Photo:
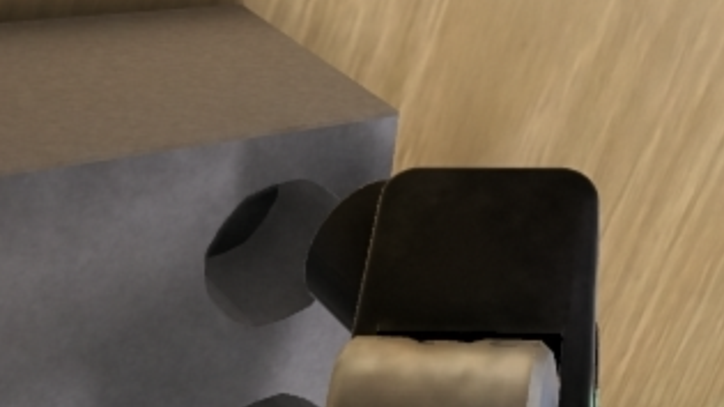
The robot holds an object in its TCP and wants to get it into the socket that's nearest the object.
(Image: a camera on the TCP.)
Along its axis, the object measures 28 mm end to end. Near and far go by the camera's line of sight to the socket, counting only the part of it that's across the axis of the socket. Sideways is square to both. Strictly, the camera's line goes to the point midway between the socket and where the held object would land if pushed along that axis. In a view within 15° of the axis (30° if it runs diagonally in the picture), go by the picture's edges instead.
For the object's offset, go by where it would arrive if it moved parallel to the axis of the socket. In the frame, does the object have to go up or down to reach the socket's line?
It has to go down in the frame.
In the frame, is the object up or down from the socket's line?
It's up from the line in the frame.
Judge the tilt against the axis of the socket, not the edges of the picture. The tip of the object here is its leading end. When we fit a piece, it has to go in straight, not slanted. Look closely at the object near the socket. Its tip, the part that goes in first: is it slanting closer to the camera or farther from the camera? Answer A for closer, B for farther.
A
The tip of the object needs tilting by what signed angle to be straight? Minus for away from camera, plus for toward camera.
-11°
